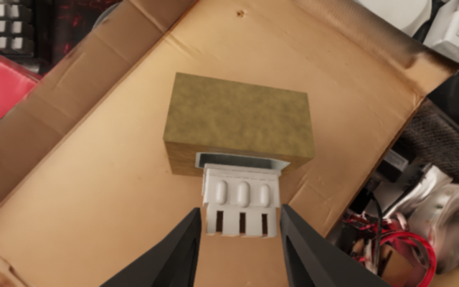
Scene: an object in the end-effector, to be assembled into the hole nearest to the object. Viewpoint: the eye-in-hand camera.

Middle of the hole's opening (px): (240,165)
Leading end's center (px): (240,172)
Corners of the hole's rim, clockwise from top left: (200,151), (288,161), (270,175), (198,168)
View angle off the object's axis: 71 deg
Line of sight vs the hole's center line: 71 deg
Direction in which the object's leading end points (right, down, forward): [0.04, -0.89, 0.45]
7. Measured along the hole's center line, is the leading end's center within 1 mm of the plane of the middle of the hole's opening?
Yes
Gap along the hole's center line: 0.6 mm
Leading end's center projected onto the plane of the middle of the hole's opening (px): (240,171)
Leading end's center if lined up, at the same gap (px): (240,166)
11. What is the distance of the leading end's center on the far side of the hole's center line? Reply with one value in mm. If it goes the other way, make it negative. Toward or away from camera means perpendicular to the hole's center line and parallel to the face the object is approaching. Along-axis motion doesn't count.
+11.7
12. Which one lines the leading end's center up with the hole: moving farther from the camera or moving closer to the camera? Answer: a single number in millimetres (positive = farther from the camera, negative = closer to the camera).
-11.7
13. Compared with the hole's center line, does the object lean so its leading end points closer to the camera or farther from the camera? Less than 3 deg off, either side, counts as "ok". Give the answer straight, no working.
ok
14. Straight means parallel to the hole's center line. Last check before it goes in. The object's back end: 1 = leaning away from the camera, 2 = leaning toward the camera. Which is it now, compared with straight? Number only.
2
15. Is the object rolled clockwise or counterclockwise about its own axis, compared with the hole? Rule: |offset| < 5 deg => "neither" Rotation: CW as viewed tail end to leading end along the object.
neither
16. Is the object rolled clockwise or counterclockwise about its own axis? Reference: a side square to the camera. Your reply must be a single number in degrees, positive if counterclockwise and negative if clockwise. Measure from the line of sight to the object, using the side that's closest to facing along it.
-11
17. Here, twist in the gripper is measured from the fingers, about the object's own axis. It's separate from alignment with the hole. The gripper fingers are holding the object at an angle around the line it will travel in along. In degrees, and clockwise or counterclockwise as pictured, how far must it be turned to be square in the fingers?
12 degrees, counterclockwise
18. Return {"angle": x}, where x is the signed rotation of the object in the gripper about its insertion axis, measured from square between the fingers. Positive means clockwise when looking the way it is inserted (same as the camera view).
{"angle": 12}
